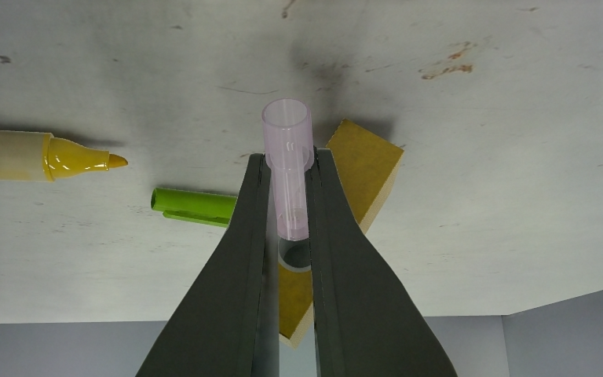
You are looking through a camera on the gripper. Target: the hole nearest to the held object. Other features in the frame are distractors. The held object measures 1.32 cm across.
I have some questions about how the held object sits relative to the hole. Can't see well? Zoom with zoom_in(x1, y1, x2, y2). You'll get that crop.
zoom_in(200, 60, 450, 310)
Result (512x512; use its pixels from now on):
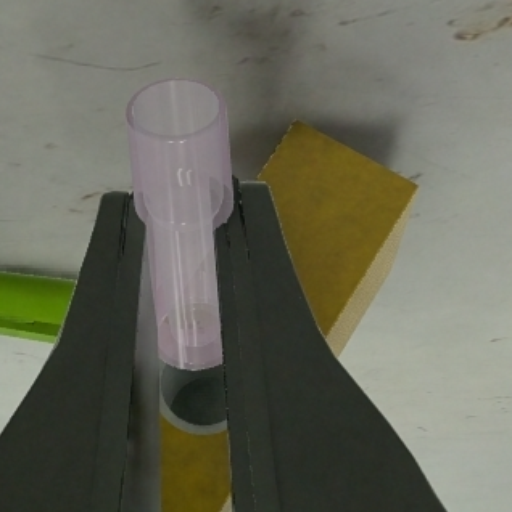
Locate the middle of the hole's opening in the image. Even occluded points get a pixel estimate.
(203, 383)
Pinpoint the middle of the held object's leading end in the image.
(195, 333)
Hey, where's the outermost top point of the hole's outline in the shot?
(203, 341)
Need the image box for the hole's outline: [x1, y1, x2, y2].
[160, 341, 246, 425]
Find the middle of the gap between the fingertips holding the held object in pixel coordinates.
(194, 267)
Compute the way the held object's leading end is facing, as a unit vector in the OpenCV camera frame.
[0.05, 0.69, 0.72]
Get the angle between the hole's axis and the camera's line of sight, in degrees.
14
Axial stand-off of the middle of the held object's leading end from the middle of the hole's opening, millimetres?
Can't tell exactly from nearly end-on: roughly 13 to 34 mm. A side view would settle it.
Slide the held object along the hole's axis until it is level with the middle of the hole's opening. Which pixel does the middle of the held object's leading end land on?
(203, 383)
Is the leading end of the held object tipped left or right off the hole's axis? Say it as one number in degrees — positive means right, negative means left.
+1
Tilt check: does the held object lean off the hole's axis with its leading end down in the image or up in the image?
down
